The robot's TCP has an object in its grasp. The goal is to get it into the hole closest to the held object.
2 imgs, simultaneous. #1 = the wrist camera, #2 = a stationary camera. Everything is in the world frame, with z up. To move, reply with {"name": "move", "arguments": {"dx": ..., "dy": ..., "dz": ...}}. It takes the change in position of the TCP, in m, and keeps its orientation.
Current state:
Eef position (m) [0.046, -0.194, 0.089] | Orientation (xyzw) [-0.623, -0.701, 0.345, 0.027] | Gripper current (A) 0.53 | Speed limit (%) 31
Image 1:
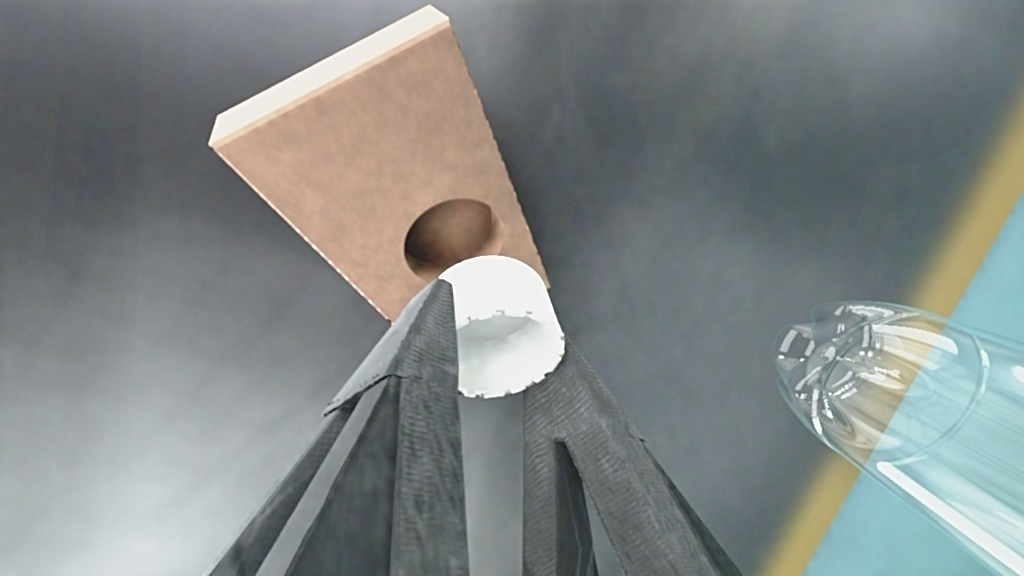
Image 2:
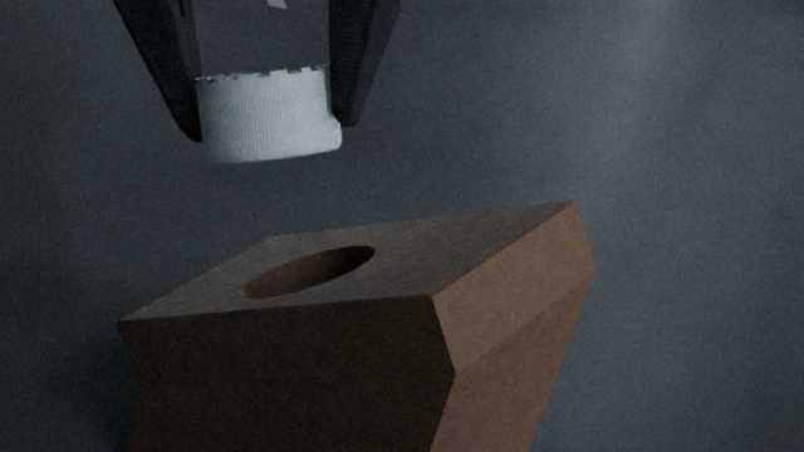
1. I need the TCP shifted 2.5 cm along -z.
{"name": "move", "arguments": {"dx": 0.000, "dy": 0.000, "dz": -0.025}}
